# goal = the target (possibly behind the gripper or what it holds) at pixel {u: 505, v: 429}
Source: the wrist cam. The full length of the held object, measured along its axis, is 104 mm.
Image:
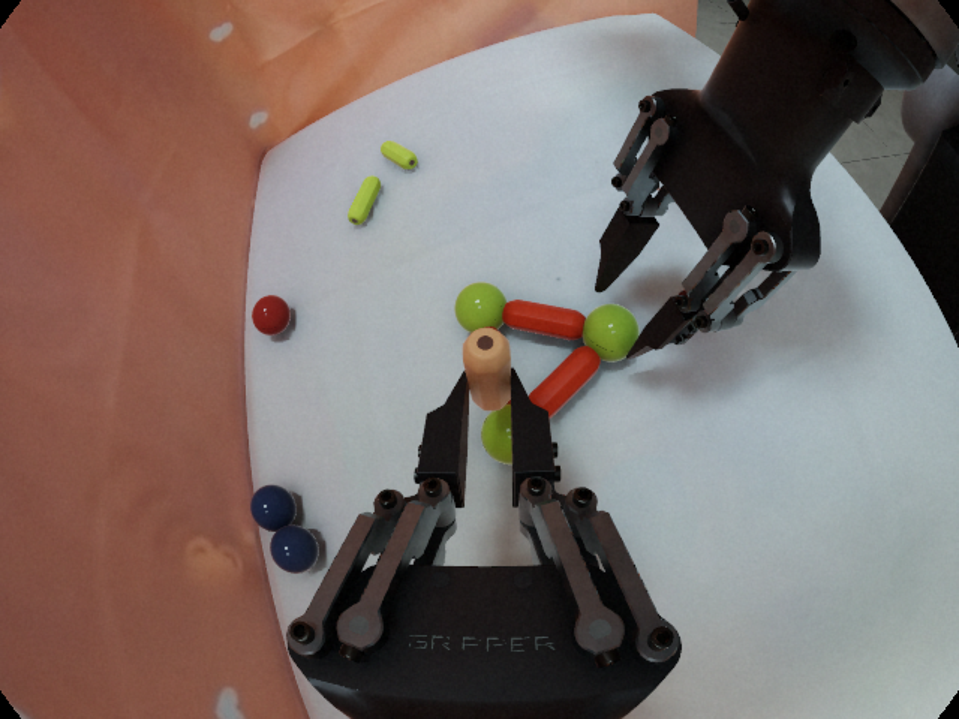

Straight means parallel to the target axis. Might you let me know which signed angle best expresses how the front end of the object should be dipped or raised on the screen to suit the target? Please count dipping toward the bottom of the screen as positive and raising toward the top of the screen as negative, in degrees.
-7.6°

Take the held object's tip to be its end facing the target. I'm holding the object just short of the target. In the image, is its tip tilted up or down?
Down

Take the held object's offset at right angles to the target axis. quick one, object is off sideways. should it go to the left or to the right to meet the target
to the right

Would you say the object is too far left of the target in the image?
Yes

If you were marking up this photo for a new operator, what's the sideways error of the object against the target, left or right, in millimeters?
Left, 5.4 mm

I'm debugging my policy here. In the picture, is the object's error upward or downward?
Upward

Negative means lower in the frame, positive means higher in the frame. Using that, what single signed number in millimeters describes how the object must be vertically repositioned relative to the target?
-6.2 mm

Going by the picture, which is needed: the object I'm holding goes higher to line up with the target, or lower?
lower

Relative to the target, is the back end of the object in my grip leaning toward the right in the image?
Yes
